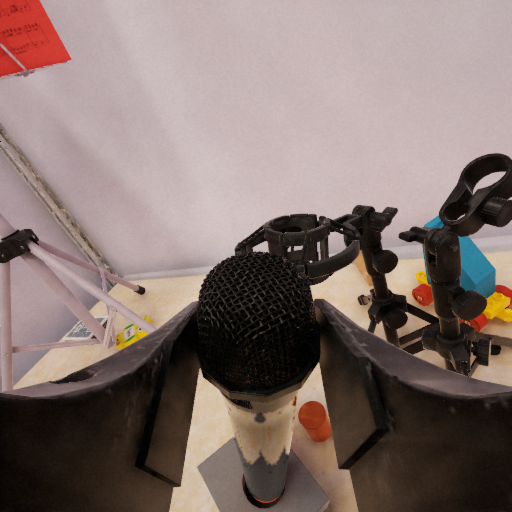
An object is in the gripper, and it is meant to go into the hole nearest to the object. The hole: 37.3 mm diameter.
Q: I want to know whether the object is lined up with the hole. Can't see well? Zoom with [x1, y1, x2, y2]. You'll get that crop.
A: [210, 392, 330, 512]
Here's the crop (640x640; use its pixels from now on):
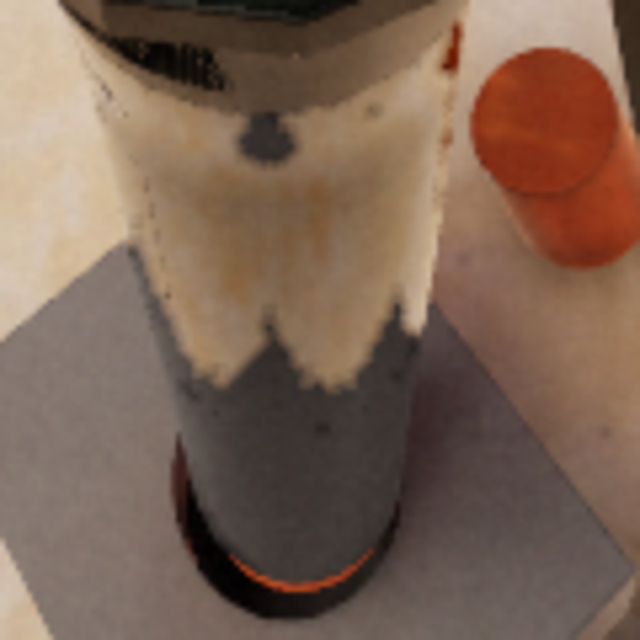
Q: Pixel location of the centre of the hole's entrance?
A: [287, 473]
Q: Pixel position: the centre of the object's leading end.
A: [297, 470]
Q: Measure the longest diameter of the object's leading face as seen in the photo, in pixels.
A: 235
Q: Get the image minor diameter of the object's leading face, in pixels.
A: 195
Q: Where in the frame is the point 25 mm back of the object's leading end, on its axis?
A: [294, 423]
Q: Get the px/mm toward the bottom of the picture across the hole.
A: 7.5
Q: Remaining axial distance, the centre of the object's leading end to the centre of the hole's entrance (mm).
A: Hard to tell from nearly end-on: about 0 to 19 mm. A side view would help.
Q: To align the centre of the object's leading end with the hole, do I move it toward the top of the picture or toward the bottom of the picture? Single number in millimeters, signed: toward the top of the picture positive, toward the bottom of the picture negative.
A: -0.1
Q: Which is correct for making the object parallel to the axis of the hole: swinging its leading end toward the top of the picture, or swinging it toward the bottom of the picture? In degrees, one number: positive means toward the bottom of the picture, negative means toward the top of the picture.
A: -0.5
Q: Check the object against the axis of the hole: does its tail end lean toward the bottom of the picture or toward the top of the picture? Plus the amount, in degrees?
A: 0.5° up
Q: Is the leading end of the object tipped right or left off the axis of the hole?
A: left
